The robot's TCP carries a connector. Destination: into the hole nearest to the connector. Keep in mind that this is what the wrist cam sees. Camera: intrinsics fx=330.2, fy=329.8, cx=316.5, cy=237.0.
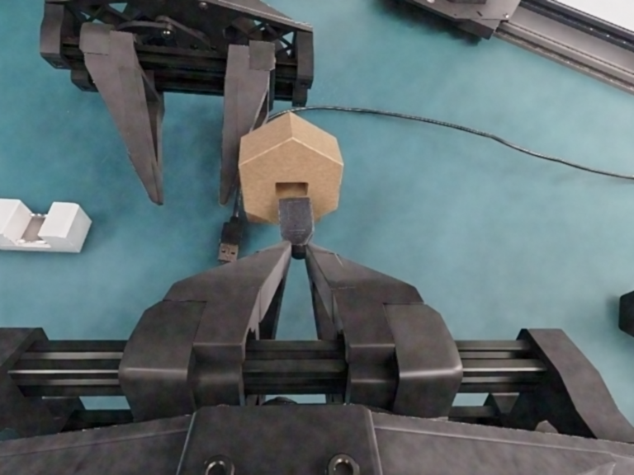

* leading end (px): (294, 202)
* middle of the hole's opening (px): (291, 189)
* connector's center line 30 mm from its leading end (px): (298, 248)
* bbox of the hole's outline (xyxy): [274, 181, 308, 196]
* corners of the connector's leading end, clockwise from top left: (278, 197), (310, 196), (309, 207), (278, 208)
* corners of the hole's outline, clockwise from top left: (274, 182), (308, 181), (307, 196), (275, 196)
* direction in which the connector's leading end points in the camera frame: [-0.10, -0.82, 0.56]

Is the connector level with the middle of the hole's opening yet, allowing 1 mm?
no
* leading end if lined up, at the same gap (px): (292, 198)
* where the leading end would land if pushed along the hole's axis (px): (293, 192)

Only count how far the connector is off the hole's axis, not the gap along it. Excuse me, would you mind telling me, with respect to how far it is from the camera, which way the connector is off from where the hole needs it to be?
Too far from the camera

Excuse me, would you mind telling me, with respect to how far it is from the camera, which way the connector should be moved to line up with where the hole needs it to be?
Nearer the camera

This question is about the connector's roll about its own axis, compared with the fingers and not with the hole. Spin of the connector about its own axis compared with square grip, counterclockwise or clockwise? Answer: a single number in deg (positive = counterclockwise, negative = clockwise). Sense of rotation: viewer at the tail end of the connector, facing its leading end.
0

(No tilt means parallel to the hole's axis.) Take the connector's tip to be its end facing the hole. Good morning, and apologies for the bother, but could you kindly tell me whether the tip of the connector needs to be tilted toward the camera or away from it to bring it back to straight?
Away

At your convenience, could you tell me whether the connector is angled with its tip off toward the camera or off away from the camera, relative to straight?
Toward

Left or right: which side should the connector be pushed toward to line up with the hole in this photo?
left

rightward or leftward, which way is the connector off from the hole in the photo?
rightward

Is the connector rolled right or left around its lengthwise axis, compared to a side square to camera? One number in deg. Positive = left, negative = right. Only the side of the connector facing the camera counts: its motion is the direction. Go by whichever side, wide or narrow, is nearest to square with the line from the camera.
-3
